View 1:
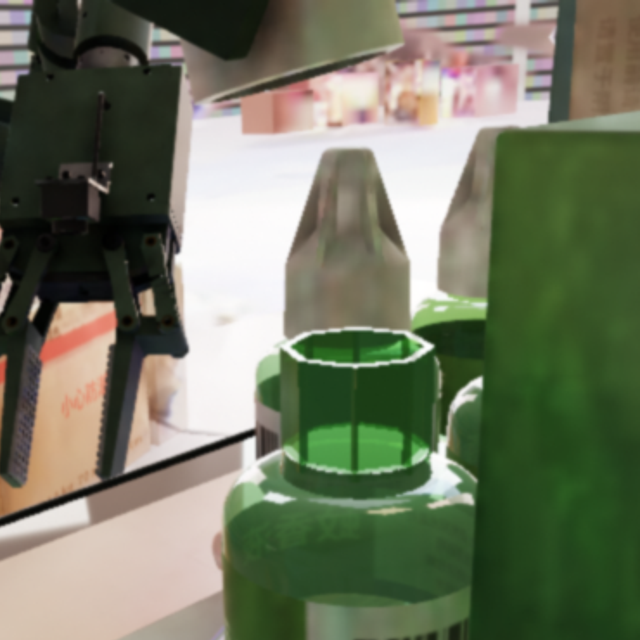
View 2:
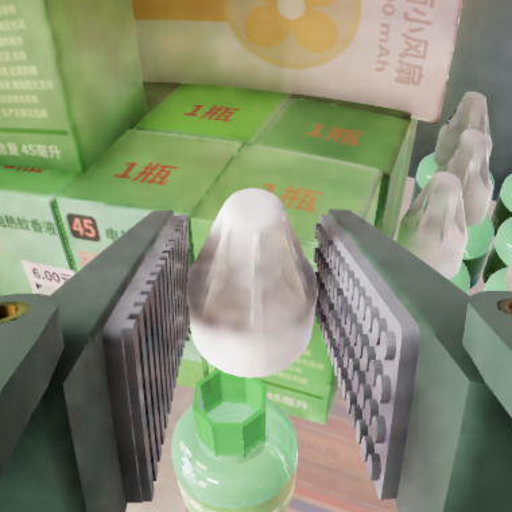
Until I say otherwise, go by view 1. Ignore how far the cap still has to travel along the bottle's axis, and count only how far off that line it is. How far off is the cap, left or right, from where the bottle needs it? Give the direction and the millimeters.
8 mm left

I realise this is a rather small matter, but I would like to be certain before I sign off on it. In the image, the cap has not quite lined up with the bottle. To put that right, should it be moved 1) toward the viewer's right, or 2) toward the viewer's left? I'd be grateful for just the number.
1

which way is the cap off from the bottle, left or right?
left

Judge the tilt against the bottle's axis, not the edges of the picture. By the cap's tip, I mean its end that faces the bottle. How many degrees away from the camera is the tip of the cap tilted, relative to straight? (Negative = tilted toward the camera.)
-3°

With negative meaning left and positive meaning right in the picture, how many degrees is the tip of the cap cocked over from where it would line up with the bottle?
12°

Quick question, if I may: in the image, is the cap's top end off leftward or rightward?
It is off 12° leftward.

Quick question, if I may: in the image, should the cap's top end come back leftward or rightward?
It should come back 12° rightward.

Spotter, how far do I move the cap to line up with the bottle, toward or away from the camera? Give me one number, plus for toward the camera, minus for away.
-4 mm
